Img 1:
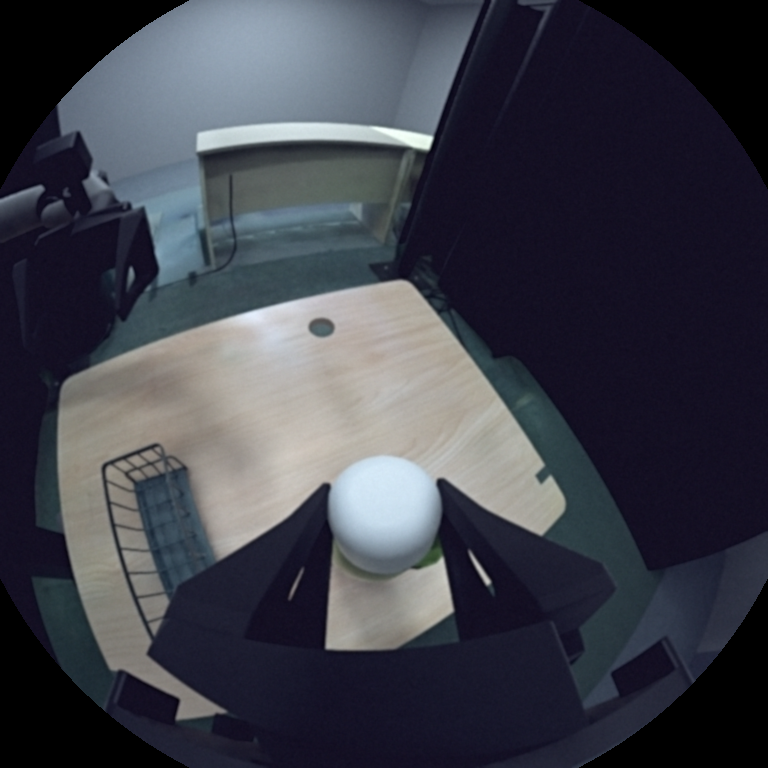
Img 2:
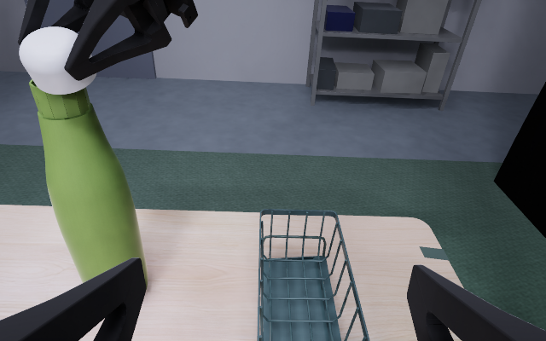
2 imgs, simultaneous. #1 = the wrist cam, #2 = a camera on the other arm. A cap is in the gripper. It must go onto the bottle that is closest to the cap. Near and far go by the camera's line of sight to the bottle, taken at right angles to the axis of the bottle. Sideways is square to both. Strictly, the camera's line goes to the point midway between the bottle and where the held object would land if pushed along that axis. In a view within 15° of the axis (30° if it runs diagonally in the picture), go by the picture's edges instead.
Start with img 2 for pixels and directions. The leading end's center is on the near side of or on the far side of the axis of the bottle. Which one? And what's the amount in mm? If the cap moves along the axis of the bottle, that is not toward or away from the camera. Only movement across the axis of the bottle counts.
Near side, 15.3 mm
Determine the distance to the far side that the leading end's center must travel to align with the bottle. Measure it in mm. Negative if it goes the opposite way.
15.3
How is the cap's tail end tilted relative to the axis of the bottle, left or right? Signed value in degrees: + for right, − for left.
-10.0
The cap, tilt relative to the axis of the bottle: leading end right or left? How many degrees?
Right, 10.0°
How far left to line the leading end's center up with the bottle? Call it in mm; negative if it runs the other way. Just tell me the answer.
7.5
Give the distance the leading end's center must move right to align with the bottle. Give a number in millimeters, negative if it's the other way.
-7.5
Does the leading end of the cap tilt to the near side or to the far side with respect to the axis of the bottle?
Far side
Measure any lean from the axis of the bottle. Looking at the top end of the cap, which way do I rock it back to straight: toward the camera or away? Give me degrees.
Away from the camera, 20.5°
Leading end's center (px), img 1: (384, 526)
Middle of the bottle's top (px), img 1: (416, 530)
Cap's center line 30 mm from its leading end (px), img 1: (384, 491)
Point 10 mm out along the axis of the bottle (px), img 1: (423, 528)
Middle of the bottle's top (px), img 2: (56, 79)
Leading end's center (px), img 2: (66, 74)
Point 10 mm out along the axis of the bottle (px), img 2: (52, 67)
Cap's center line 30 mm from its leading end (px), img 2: (47, 39)
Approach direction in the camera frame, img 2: [-0.05, 0.83, 0.56]
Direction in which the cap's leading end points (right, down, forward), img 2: [-0.07, 0.55, 0.83]
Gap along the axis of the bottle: 8.4 mm
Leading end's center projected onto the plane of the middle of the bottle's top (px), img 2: (69, 84)
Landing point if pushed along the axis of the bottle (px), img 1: (380, 528)
